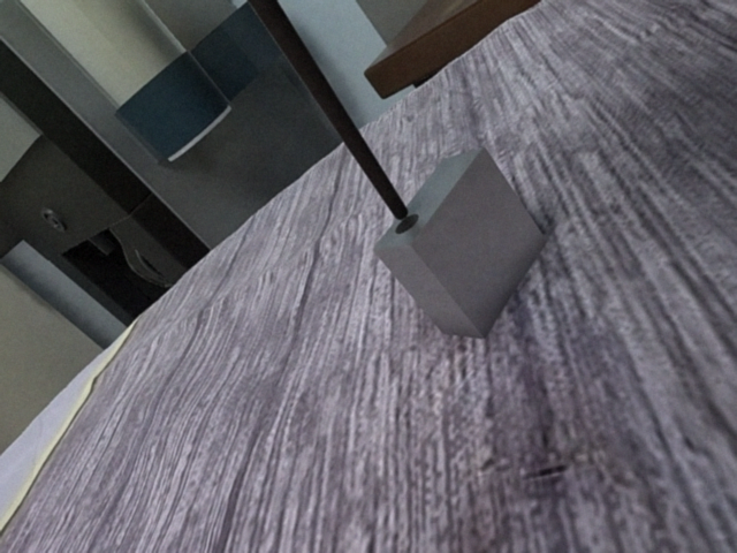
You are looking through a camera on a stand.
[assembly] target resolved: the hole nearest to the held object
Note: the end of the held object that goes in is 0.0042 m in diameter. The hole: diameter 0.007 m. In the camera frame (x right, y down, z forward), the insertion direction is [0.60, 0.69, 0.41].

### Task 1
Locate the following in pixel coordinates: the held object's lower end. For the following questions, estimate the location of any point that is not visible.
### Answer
[403, 216]
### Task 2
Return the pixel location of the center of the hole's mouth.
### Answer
[406, 223]
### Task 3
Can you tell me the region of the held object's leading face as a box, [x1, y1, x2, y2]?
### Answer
[396, 211, 409, 221]
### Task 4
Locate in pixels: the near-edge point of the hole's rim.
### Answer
[410, 228]
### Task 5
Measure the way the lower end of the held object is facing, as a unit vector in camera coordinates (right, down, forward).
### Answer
[0.54, 0.75, 0.39]
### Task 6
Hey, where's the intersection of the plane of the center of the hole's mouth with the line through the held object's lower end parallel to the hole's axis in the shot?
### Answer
[405, 218]
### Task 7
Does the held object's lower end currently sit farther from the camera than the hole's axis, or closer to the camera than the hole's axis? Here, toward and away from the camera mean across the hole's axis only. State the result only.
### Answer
farther
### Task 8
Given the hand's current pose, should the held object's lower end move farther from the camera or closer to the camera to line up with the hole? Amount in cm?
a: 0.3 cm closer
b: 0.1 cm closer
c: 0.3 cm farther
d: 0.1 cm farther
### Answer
a
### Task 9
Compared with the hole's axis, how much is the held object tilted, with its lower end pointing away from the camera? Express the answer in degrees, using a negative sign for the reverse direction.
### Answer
-1
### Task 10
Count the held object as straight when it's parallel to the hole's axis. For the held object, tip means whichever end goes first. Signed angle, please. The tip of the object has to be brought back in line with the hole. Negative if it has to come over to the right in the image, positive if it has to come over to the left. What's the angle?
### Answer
-5°
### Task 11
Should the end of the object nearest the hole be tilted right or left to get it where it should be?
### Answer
right
